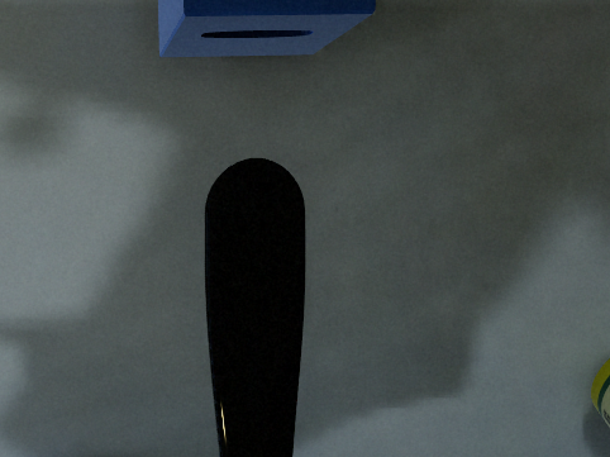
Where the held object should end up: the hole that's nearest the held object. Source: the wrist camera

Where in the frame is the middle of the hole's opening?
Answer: (257, 34)
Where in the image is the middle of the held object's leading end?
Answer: (255, 158)
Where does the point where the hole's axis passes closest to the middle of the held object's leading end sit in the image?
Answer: (257, 161)
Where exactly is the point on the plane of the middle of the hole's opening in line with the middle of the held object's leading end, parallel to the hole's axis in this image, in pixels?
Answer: (255, 23)
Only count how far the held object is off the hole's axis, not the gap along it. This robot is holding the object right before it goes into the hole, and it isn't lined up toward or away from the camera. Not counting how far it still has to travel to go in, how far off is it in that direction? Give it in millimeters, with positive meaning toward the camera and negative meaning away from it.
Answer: +8.8 mm
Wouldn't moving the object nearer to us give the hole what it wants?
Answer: No
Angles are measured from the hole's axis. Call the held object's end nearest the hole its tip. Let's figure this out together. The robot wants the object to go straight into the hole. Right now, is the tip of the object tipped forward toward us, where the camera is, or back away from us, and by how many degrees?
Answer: Back away from us, 3 degrees.
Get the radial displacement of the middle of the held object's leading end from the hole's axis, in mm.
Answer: 8.8
